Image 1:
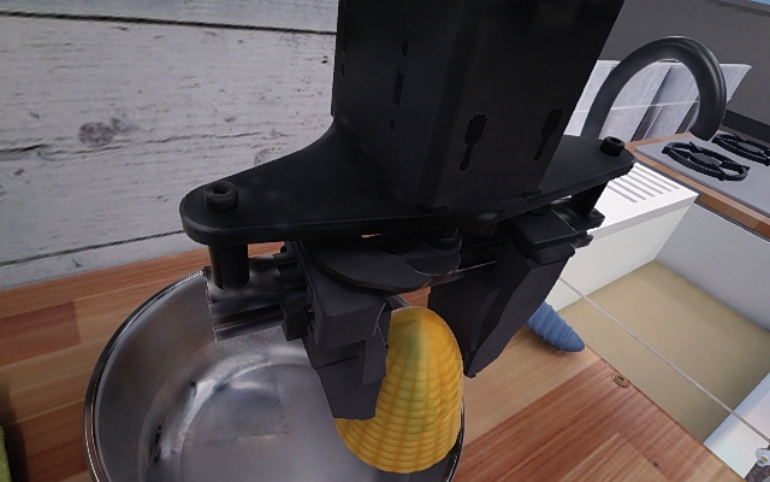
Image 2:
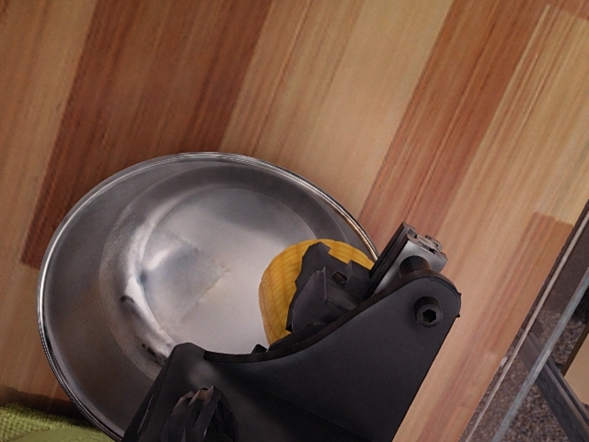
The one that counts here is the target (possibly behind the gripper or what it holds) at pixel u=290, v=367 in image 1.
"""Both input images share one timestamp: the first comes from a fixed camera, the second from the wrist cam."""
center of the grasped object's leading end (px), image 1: (397, 405)
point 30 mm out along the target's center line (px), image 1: (296, 302)
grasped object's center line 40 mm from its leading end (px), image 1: (420, 323)
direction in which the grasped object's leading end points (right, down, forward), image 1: [-0.13, 0.76, 0.63]
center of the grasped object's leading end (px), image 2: (321, 298)
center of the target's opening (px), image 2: (214, 325)
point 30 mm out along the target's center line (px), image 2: (197, 368)
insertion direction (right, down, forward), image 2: [0.05, -0.26, 0.97]
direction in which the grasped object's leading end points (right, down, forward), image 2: [0.05, -0.34, 0.94]
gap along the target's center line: 1.7 mm
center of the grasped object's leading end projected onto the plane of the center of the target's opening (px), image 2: (321, 296)
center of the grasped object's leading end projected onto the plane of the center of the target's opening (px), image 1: (396, 408)
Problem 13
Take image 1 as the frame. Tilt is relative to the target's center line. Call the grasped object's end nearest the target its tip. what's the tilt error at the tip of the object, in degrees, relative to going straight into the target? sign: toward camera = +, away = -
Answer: -4°
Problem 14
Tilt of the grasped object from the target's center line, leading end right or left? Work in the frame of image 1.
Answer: right
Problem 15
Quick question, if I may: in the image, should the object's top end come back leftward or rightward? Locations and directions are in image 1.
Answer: It should come back 2° rightward.
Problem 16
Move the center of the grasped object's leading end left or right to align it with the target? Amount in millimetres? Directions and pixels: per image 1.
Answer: left, 36.0 mm
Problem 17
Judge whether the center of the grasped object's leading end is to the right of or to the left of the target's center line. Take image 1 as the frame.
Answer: right
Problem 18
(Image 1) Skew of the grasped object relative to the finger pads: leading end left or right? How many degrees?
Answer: 0 degrees
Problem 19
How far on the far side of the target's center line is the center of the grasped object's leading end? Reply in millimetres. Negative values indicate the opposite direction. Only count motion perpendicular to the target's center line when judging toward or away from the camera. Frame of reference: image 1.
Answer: -7.4
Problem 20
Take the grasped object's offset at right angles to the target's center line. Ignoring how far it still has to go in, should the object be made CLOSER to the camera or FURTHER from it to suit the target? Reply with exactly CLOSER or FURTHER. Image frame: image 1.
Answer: FURTHER
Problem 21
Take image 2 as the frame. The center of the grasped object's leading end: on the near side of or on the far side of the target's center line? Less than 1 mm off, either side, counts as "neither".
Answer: near side
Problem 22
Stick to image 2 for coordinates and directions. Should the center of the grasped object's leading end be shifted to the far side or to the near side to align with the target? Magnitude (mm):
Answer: far side, 18.6 mm
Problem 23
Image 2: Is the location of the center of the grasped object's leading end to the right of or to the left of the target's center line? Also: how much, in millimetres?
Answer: right, 31.7 mm
